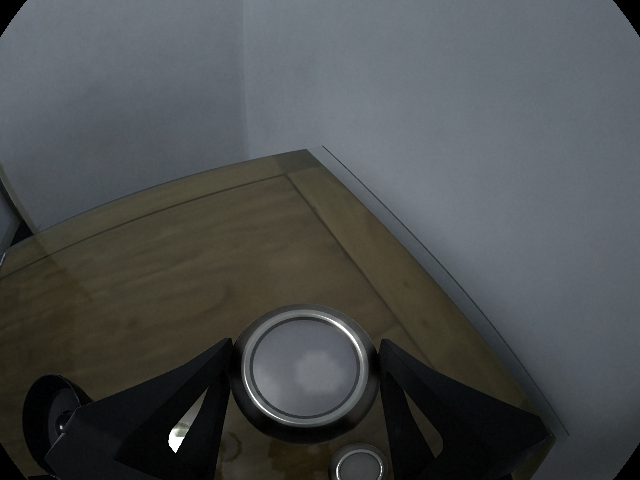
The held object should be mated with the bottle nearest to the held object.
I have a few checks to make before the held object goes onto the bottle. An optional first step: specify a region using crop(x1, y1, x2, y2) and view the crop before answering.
crop(180, 220, 440, 480)
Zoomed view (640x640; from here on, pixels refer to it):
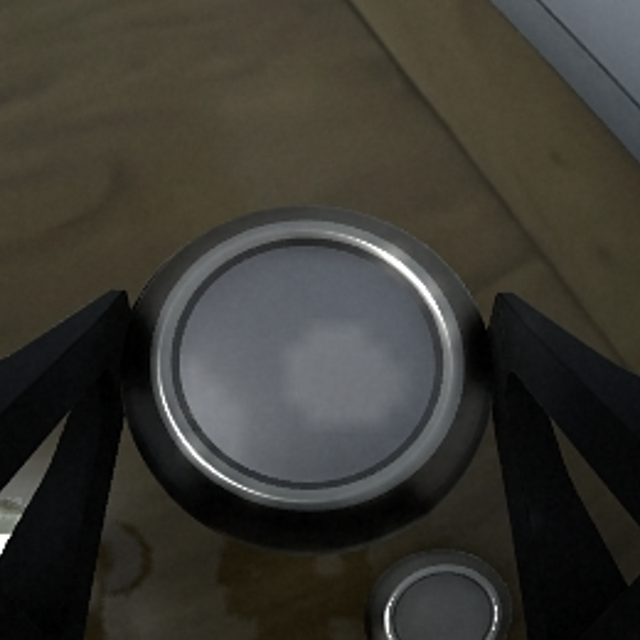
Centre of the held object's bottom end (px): [307, 376]
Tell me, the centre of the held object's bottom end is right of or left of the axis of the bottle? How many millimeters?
4.3 mm right
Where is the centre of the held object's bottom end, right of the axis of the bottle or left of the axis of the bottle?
Right
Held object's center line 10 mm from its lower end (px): [307, 361]
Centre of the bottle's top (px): [282, 357]
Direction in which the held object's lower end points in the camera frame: [-0.05, 0.69, 0.72]
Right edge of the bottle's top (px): [448, 355]
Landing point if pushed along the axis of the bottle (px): [307, 377]
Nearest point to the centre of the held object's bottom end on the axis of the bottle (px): [282, 356]
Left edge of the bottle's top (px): [118, 347]
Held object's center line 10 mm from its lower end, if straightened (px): [308, 361]
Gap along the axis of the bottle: 1.0 mm
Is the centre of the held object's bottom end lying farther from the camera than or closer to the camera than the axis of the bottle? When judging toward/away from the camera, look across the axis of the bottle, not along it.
Closer
